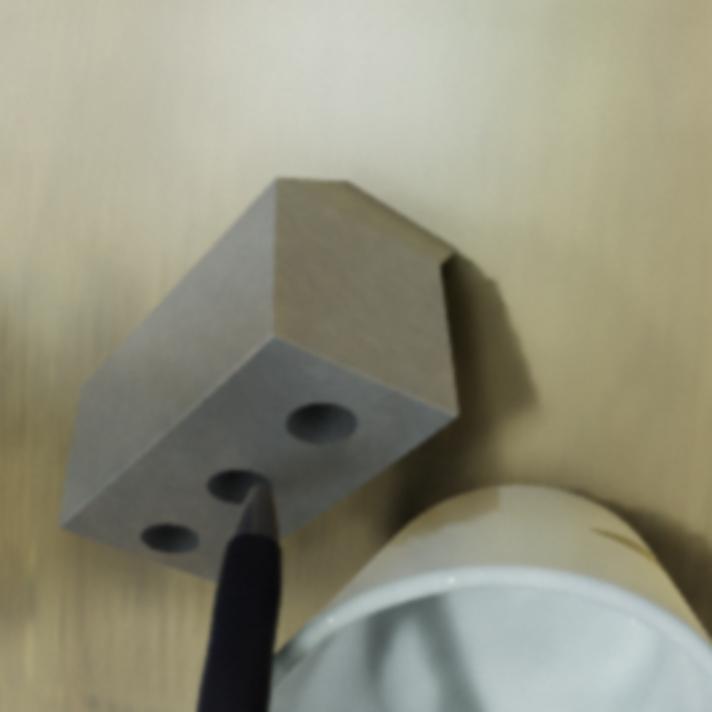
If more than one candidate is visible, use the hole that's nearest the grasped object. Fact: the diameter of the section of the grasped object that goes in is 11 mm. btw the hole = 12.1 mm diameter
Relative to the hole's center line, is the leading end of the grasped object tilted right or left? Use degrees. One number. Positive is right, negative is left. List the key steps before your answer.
Leading end at (262, 490)
30 mm back along its center line: (243, 625)
If it were straight, that would be at (257, 638)
The difference has a component of 14.5 px left
At about 6.09 px/mm, that's 14.5 / 6.09 = 2.4 mm
Its tail end leans asin(2.4 / 30) = 5° that way, so its leading end points right
Answer: +5
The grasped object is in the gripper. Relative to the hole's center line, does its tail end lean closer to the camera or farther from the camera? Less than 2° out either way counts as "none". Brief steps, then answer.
If it were straight, the grasped object would be seen about 58° from end-on
It's seen about 50° from end-on
Its tail end leans 58 - 50 = 8° closer to the camera, so its leading end points farther from the camera
Answer: closer
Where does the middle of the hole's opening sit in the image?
(240, 487)
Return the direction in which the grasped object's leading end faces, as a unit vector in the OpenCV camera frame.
[0.11, -0.51, 0.86]
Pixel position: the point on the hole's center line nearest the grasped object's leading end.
(239, 493)
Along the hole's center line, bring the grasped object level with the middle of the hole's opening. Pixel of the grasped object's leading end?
(262, 484)
